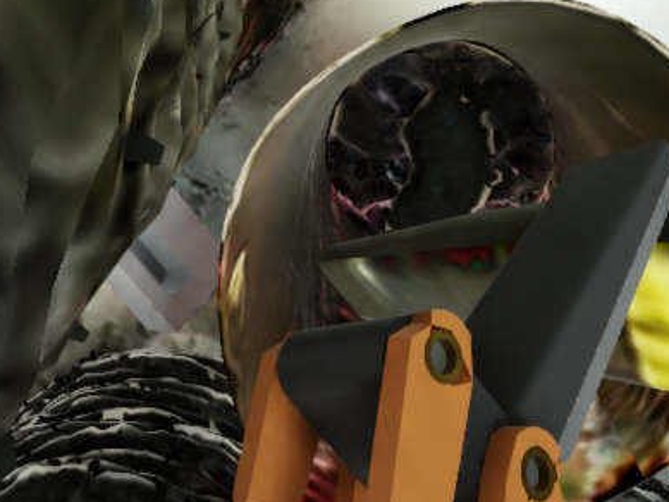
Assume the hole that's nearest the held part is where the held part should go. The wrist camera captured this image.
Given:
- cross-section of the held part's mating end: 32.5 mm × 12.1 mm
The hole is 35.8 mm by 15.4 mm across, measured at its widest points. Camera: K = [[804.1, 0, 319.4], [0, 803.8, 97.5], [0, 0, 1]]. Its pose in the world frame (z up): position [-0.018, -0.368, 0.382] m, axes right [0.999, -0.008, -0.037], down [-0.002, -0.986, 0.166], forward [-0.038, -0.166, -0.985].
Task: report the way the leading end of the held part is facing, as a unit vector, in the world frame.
[-0.52, -0.31, -0.80]
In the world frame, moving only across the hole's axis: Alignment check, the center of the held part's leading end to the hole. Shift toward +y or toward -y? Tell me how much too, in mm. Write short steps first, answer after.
Move toward the bottom of the picture ≈ -10.6 mm, along [0.03, -0.93, 0.36]
Move away from the viewer ≈ -6.8 mm, along [0.80, -0.20, -0.57]
y: -10.6 × -0.93 + -6.8 × -0.2 = 11.2 mm
=> +y, 11.2 mm
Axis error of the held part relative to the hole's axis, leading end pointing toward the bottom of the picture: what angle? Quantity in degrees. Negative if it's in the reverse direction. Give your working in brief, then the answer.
Leading end at (350, 281)
50 mm back along its center line: (446, 285)
If it were straight, that would be at (460, 281)
The difference has a component of 3.4 px toward the bottom of the picture
At about 3.78 px/mm, that's 3.4 / 3.78 = 0.9 mm
Its back end leans asin(0.9 / 50) = 1° that way, so its leading end points toward the top of the picture
=> -1
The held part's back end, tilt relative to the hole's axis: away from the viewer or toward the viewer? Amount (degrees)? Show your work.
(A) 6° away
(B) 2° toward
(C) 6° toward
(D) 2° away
If it were straight, the held part would be seen about 37° from end-on
It's seen about 31° from end-on
Its back end leans 37 - 31 = 6° toward the viewer, so its leading end points away from the viewer
=> C
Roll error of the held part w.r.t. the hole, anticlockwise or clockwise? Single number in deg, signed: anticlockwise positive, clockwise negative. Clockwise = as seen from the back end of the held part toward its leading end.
0
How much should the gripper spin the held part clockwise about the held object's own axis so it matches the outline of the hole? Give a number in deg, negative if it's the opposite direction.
0
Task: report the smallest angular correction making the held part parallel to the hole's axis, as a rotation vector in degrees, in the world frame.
[-1, 5, -1]
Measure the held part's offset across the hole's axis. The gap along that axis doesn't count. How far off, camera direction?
6.8 mm too far from the camera.
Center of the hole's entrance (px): (158, 258)
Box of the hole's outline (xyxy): [127, 222, 189, 294]
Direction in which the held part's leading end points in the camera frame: [-0.49, 0.17, 0.85]
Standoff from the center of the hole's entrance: 134.7 mm
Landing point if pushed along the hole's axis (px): (172, 281)
